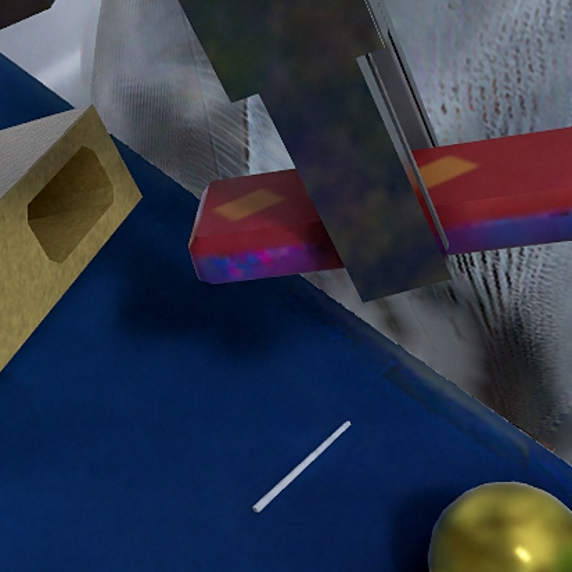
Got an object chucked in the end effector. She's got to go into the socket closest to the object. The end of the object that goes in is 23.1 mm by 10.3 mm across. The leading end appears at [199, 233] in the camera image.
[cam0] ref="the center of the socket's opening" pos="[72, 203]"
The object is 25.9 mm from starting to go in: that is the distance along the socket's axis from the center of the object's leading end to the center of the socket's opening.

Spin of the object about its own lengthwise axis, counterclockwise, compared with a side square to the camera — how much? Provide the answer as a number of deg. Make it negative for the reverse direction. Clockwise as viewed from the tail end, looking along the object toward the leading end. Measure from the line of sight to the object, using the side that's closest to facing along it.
+32
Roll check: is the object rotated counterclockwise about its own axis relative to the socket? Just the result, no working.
yes
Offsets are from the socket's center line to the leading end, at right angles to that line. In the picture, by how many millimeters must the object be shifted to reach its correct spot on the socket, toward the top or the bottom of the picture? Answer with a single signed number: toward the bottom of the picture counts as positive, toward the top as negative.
-10.3 mm
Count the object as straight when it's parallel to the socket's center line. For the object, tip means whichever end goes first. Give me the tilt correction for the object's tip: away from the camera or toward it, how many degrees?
Away from the camera, 20°
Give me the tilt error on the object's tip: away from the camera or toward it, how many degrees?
Toward the camera, 20°
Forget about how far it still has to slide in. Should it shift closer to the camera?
Yes
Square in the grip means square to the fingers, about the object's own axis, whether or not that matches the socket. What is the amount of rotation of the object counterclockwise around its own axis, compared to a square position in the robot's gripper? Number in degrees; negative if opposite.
+1
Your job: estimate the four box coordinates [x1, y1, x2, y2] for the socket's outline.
[20, 139, 118, 271]
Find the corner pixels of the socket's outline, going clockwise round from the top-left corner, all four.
[87, 139], [118, 196], [55, 271], [20, 211]
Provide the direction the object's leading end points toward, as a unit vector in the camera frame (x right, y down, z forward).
[-0.94, 0.11, 0.32]
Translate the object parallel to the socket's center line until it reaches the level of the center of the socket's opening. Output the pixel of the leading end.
[94, 252]
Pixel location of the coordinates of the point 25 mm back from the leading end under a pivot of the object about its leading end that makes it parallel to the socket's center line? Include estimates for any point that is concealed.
[317, 211]
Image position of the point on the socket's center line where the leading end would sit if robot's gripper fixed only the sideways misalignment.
[177, 180]
